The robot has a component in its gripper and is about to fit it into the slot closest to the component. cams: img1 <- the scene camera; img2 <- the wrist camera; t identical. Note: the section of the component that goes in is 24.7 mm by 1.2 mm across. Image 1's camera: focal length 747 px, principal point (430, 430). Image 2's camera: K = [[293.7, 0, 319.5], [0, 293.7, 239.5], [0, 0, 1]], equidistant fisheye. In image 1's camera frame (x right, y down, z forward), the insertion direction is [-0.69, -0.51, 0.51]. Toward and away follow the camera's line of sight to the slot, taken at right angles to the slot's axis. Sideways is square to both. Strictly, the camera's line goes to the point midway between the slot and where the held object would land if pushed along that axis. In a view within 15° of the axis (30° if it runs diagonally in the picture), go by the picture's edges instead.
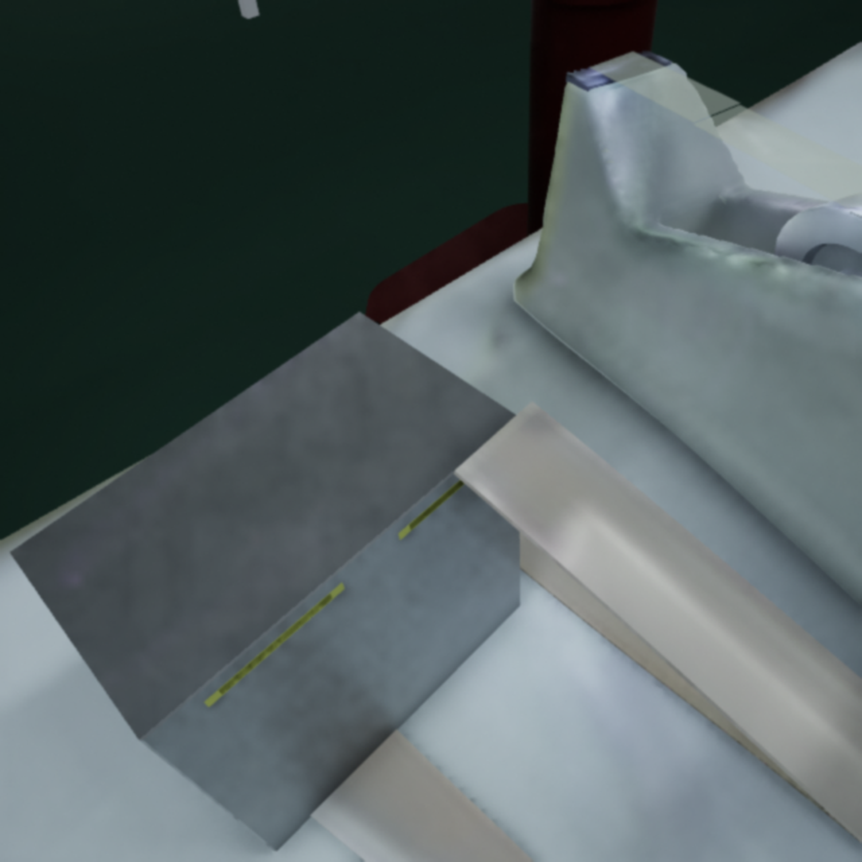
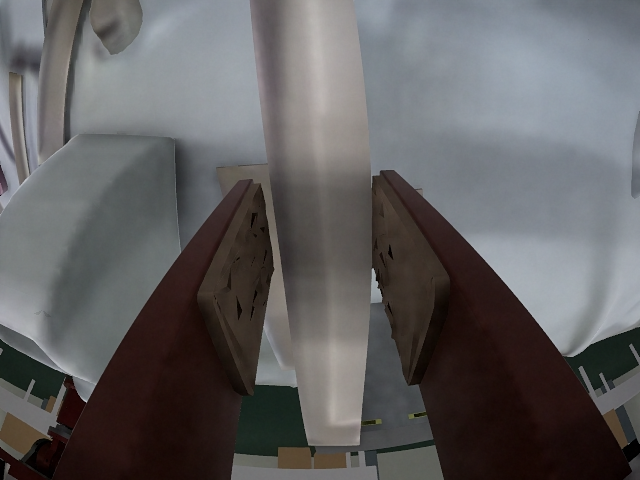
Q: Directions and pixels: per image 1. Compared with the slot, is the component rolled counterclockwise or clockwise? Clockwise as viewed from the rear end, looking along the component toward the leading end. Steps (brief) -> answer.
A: Across its leading end, its midline runs from (449, 468) to (531, 402)
Matched to the slot, that would run from (449, 471) to (532, 399)
So it's rolled about 6° clockwise
So: Clockwise
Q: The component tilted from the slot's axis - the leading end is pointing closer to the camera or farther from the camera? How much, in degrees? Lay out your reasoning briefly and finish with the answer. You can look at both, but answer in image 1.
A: If it were straight, the component would be seen about 63° from end-on
It's seen about 74° from end-on
Its rear end leans 74 - 63 = 11° farther from the camera, so its leading end points closer to the camera
So: Closer, 11°
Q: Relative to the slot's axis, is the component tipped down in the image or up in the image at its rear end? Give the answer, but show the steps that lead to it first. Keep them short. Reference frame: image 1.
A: Leading end at (492, 434)
50 mm back along its center line: (700, 609)
If it were straight, that would be at (714, 587)
The difference has a component of 24.6 px down in the image
At about 5.84 px/mm, that's 24.6 / 5.84 = 4.2 mm
Its rear end leans asin(4.2 / 50) = 5° that way, so its leading end points up in the image
So: Down
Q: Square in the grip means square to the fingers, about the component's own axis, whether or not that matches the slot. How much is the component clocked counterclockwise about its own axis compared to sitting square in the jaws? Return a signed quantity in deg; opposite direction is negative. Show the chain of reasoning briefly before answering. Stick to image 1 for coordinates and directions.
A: Across its leading end, its midline runs from (449, 468) to (531, 402)
Square in the fingers, that would run from (449, 471) to (532, 399)
So it's rolled about 6° clockwise
So: -6
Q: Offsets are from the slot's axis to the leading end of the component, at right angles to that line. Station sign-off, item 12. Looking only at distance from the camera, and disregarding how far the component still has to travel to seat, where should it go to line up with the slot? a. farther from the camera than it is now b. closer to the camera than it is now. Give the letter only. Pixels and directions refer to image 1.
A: a
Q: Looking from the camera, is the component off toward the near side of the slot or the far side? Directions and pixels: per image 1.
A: Near side
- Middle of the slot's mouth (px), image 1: (454, 488)
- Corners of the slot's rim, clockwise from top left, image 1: (409, 524), (496, 449), (496, 455), (410, 530)
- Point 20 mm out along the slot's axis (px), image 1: (527, 544)
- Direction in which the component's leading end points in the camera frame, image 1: [-0.71, -0.62, 0.34]
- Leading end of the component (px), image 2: (333, 445)
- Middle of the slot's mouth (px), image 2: (350, 424)
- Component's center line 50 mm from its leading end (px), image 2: (329, 390)
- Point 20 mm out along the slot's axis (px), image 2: (352, 412)
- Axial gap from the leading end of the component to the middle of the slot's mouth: 2.5 mm
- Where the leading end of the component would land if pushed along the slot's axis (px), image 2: (333, 446)
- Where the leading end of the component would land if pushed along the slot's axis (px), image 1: (483, 428)
